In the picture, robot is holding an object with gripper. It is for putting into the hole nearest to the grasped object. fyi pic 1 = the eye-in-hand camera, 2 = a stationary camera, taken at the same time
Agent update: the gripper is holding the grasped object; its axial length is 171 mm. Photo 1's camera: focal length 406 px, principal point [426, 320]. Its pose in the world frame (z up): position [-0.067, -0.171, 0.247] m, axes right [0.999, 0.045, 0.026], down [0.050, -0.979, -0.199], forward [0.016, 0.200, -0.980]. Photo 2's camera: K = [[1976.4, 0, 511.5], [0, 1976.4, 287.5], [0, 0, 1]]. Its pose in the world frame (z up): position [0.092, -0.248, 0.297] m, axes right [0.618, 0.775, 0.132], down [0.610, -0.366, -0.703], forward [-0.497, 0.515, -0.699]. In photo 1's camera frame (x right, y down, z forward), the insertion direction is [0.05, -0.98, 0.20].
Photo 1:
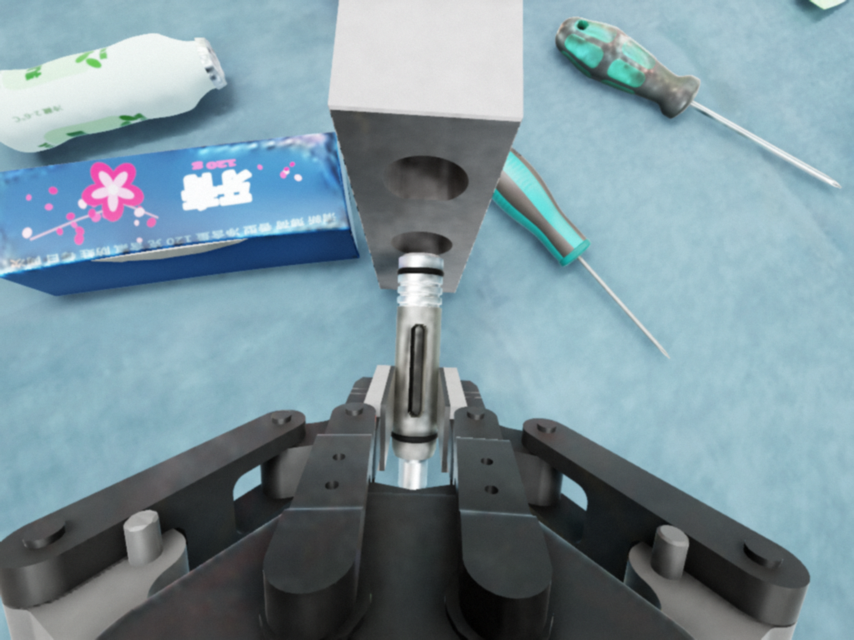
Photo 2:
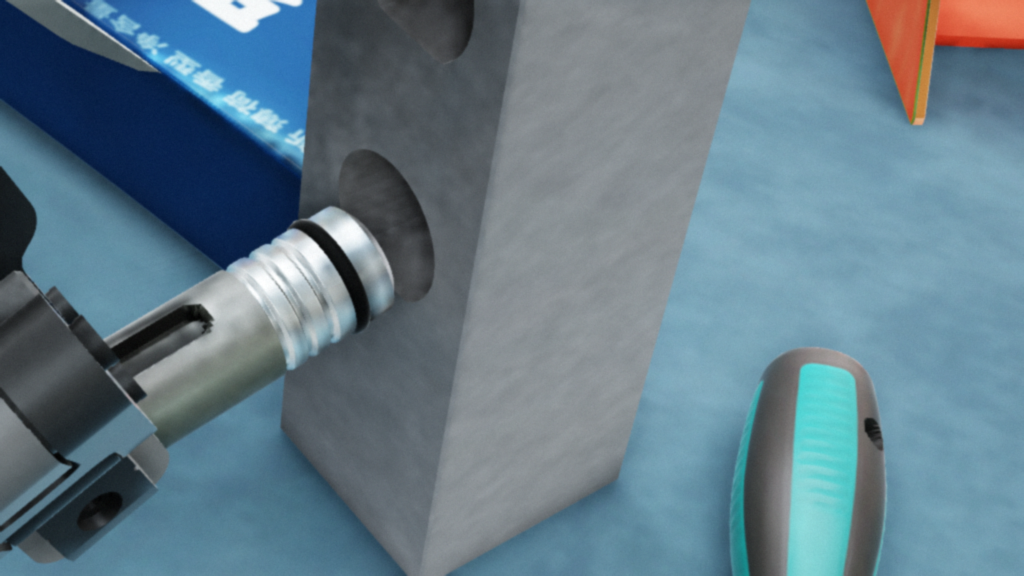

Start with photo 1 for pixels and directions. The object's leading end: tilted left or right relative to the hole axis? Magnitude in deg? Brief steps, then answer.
Leading end at [421, 255]
50 mm back along its center line: [416, 384]
If it were straight, that would be at [414, 385]
The difference has a component of 1.5 px right
At about 2.65 px/mm, that's 1.5 / 2.65 = 0.6 mm
Its back end leans asin(0.6 / 50) = 1° that way, so its leading end points left
Answer: Left, 1 degree
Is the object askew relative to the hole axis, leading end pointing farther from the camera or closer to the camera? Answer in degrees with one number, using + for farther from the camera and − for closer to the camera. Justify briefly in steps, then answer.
If it were straight, the object would be seen about 70° from end-on
It's seen about 80° from end-on
Its back end leans 80 - 70 = 10° farther from the camera, so its leading end points closer to the camera
Answer: -10
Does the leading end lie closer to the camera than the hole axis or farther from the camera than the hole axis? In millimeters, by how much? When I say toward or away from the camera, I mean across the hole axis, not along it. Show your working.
Photo 1: leading end at [421, 255], hole at [421, 244]
Photo 2: leading end at [366, 253], hole at [385, 226]
Let g be the gap along the axis, d the offset away from photo 1's camera, and s the offset to the right in photo 1
s ≈ 0.1 mm
In photo 1 it looks 4.3 mm out along the axis: 0.93 g + 0.38 d = 4.3
In photo 2 it looks 2.5 mm across the axis (down is positive): 0.62 d + 0.78 s = 2.5
Solving: g = 3.0 mm, d = 3.9 mm
Answer: Farther, 3.9 mm
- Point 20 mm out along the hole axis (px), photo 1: [419, 295]
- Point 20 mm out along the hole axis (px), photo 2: [269, 276]
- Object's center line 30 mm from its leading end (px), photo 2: [193, 358]
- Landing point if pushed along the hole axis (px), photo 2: [383, 246]
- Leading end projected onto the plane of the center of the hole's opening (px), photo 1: [421, 248]
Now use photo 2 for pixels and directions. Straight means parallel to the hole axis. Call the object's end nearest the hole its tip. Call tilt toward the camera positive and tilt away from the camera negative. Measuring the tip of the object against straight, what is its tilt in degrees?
+8°
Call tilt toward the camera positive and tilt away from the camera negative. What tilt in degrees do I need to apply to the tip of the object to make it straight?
-8°
